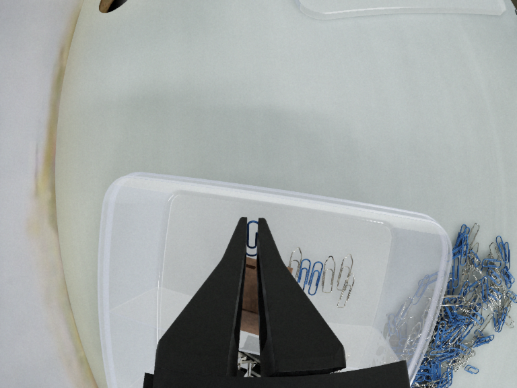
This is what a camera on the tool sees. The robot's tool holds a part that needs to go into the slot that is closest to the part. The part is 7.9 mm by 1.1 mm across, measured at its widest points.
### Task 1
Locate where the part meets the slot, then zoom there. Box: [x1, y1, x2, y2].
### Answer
[200, 190, 300, 290]
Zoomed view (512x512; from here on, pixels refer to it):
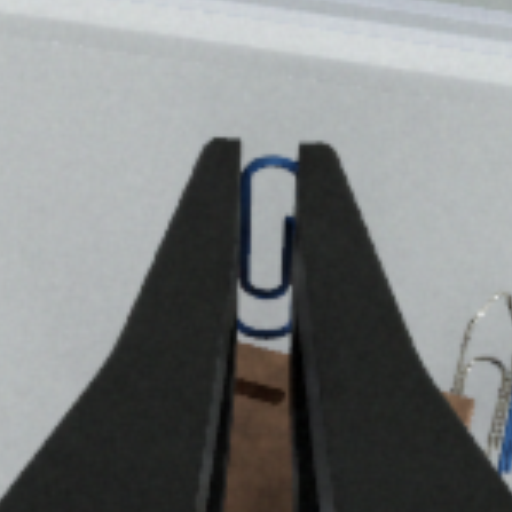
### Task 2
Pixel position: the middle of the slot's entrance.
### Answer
[247, 389]
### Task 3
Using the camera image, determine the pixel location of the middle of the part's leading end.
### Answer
[263, 337]
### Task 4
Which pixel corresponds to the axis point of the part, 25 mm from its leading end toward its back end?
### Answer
[268, 178]
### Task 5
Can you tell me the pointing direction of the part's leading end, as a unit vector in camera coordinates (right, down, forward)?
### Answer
[-0.04, 0.78, 0.63]
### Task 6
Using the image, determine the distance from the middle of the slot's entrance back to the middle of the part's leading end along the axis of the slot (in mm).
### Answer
13.9 mm
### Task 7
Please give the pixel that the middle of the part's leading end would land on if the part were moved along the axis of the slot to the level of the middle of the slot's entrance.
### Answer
[260, 415]
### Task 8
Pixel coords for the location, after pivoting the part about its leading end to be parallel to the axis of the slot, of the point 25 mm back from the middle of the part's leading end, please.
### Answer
[270, 166]
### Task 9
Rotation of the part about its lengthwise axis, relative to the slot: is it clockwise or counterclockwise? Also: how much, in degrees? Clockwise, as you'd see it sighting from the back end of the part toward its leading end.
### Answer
Counterclockwise, 14°
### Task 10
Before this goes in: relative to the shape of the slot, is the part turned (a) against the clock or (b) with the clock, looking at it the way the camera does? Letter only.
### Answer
a
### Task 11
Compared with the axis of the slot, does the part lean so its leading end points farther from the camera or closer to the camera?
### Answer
Farther
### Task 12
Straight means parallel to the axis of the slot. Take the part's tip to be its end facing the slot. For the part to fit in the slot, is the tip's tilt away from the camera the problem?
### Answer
Yes
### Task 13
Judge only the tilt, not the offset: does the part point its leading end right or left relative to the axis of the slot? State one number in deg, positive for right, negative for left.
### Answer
0
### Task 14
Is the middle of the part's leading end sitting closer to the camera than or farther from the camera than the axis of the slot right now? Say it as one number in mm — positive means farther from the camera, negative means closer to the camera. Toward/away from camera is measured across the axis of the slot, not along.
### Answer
-3.9
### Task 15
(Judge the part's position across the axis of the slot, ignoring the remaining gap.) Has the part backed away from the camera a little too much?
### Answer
No
